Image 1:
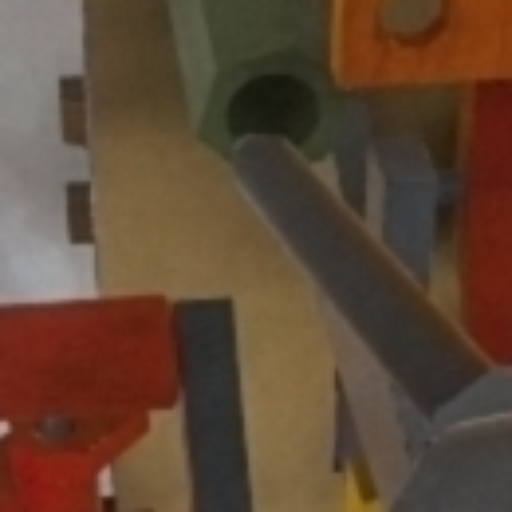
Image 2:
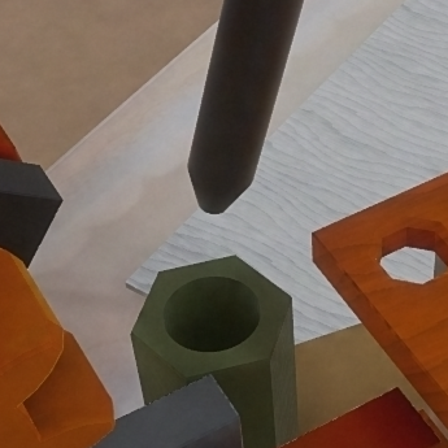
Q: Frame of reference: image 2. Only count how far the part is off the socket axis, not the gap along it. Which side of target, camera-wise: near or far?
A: Far.
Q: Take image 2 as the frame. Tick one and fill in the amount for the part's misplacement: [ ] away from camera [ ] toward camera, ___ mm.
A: Away from camera, 7 mm
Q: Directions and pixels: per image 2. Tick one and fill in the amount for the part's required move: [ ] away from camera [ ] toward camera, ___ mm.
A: Toward camera, 7 mm
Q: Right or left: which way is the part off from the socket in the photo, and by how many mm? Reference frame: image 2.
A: Right, 2 mm
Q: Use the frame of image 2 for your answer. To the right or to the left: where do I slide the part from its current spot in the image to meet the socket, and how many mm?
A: To the left, 2 mm
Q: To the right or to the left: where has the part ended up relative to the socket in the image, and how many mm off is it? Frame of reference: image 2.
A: To the right, 2 mm
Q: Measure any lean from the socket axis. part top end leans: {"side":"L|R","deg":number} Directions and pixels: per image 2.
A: {"side":"R","deg":14}
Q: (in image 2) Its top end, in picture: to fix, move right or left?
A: left
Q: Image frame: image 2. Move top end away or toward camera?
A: away
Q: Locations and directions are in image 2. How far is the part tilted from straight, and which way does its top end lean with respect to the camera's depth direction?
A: 4 degrees, top end toward the camera
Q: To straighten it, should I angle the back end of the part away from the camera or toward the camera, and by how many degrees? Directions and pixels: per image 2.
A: Away from the camera, 4 degrees
